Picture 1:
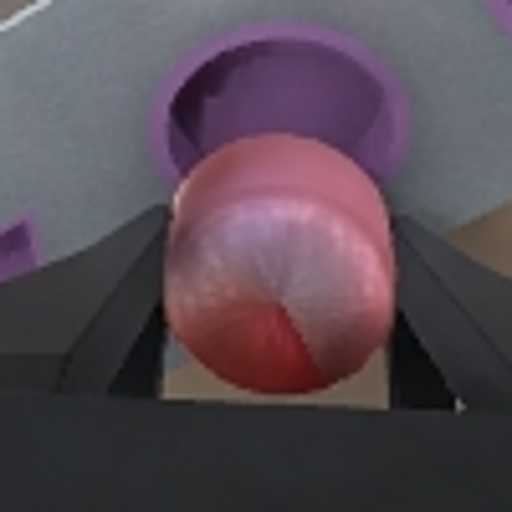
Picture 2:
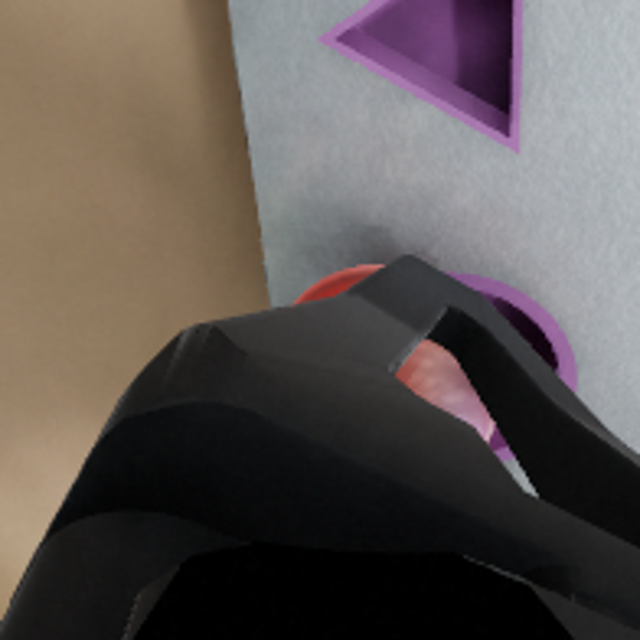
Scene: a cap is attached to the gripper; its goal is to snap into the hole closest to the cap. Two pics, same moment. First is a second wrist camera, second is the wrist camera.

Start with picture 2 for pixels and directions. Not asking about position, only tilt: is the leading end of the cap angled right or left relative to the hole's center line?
left
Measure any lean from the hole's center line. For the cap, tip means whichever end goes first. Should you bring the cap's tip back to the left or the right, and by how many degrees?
The right, 13.7°
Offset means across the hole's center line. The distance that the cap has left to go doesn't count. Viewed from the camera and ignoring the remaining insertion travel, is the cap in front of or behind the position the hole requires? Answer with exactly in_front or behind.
in_front
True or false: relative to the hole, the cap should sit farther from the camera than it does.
True
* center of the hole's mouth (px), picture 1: (280, 133)
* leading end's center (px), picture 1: (279, 235)
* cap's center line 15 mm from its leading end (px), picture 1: (278, 293)
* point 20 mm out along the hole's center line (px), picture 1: (289, 229)
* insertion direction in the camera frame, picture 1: [-0.05, -0.51, 0.86]
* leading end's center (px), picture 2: (380, 352)
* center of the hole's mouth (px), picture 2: (456, 375)
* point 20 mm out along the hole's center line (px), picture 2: (438, 449)
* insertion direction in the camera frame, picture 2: [0.23, -0.48, 0.85]
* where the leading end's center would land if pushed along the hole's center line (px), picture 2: (389, 331)
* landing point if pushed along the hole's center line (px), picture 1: (276, 203)
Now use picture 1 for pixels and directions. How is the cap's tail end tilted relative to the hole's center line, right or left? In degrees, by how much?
left, 3.1 degrees
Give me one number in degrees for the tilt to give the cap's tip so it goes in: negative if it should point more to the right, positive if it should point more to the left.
+3.1°
